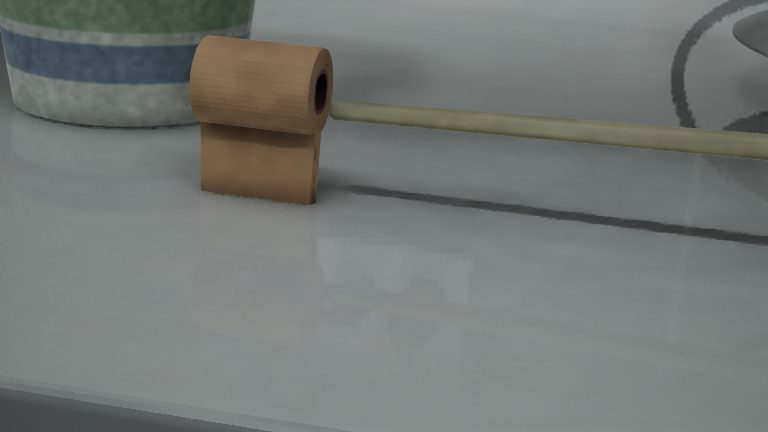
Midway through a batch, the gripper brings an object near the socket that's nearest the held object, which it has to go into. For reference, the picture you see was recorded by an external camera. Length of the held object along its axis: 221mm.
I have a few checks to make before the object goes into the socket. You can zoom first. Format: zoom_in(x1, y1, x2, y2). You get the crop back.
zoom_in(280, 40, 440, 200)
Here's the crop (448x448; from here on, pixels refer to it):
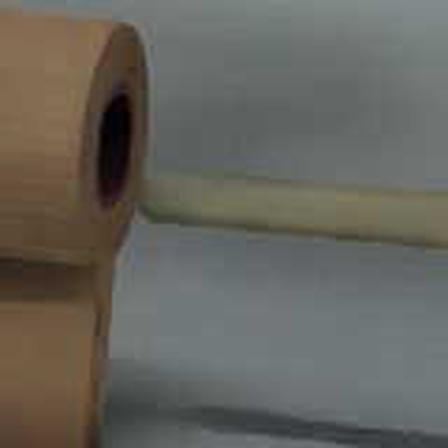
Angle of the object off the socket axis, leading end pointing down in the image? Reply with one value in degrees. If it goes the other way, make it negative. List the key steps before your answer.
Leading end at x=144, y=195
10 mm back along its center line: x=283, y=207
If it were straight, that would be at x=283, y=211
The difference has a component of 4.2 px up in the image
At about 14.49 px/mm, that's 4.2 / 14.49 = 0.3 mm
Its rear end leans asin(0.3 / 10) = 2° that way, so its leading end points down in the image
Answer: 2
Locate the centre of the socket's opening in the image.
x=114, y=145
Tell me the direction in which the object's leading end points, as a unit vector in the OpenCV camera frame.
[-0.97, -0.10, 0.21]
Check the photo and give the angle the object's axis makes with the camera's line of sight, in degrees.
74°
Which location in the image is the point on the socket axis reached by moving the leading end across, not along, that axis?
x=145, y=148
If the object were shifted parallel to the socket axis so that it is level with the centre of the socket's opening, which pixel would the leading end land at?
x=115, y=191
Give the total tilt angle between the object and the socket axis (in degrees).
2°
